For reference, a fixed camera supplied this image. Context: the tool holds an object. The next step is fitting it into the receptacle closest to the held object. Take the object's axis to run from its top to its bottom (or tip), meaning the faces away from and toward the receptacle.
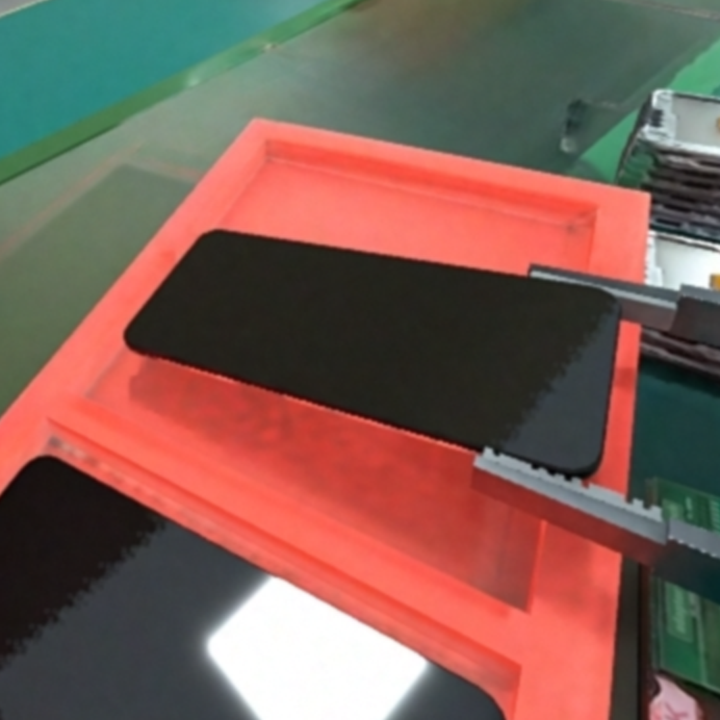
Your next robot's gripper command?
Swing the object's top 9° right and 3° to the near side, pivoting on its bottom. Move the object 15 mm left and 10 mm to the near side. Then guide it straight in.
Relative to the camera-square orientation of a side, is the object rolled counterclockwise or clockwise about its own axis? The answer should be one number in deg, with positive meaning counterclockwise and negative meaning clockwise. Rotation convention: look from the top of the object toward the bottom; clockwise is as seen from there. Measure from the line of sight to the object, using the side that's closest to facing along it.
-27
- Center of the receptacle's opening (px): (306, 383)
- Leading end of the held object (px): (348, 329)
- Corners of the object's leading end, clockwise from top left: (209, 236), (622, 303), (597, 495), (118, 351)
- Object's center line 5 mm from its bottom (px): (347, 319)
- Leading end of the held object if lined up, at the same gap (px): (306, 348)
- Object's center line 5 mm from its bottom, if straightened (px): (349, 320)
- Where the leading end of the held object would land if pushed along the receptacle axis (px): (347, 364)
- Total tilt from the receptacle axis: 9°
